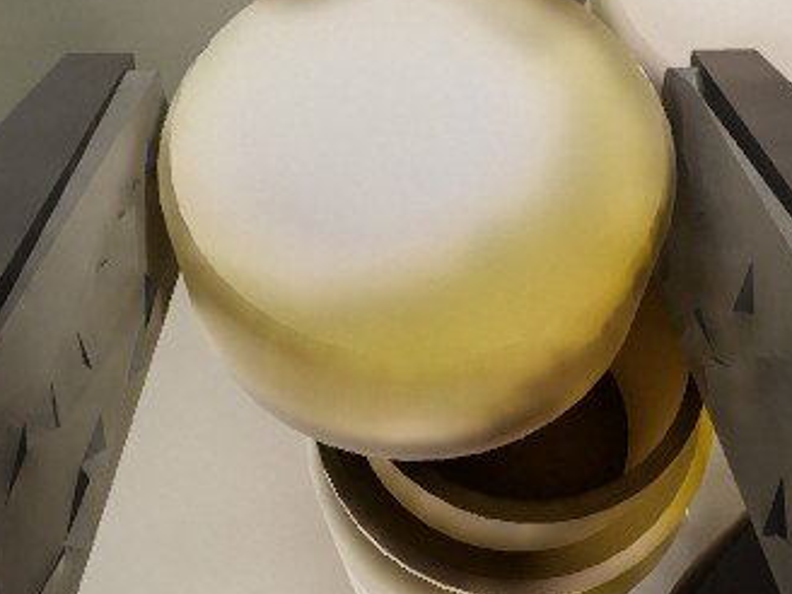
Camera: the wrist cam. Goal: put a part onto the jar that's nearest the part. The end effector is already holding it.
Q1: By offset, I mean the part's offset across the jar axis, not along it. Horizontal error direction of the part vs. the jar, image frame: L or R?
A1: L
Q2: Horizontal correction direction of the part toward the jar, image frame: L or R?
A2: R
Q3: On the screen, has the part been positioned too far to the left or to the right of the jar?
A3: It has been positioned too far to the left.
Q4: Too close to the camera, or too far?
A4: Too far.
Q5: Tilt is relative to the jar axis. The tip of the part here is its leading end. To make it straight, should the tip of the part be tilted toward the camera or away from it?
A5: The tip should be tilted 3.7° away from the camera.
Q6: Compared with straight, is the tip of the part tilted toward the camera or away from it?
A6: The tip is tilted 3.7° toward the camera.
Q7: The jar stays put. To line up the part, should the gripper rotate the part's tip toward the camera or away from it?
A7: Rotate the tip 3.7° away from the camera.
